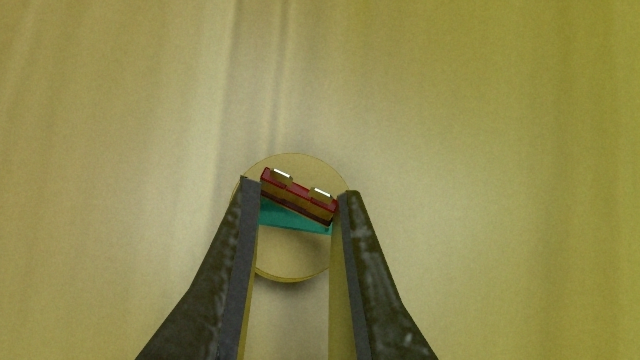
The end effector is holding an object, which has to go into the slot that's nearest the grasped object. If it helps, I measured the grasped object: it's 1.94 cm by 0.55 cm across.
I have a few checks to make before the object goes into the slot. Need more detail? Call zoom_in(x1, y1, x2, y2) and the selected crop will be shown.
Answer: zoom_in(230, 100, 370, 240)
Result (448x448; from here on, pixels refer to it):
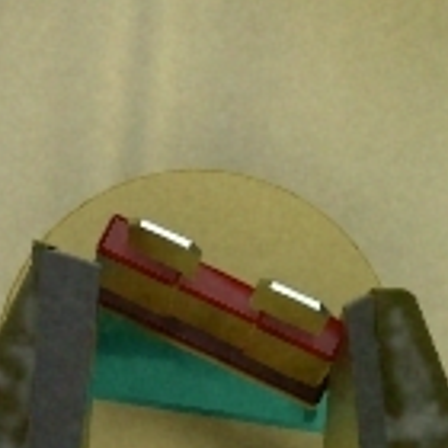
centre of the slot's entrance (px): (200, 366)
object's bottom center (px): (211, 322)
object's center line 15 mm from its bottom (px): (226, 279)
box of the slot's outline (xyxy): [71, 308, 326, 425]
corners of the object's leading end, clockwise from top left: (109, 234), (345, 346), (314, 412), (77, 299)
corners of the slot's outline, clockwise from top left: (84, 308), (326, 345), (315, 425), (71, 388)
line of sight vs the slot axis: 9°
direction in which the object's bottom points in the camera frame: [-0.10, 0.23, 0.97]
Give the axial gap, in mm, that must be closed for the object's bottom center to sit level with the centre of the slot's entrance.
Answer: Hard to tell from nearly end-on: roughly 11 to 30 mm. A look from the side would help.
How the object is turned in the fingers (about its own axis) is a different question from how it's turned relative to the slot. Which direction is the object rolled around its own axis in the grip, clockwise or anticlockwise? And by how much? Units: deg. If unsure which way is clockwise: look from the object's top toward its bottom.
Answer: clockwise, 21°
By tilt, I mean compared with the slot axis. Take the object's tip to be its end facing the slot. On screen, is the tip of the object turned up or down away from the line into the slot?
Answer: down
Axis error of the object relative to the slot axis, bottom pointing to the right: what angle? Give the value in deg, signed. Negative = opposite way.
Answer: 0
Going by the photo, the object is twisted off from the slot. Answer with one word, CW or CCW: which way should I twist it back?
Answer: CCW
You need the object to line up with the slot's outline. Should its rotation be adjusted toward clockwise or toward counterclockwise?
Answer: It should be adjusted toward counterclockwise.
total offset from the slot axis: 0.5 mm
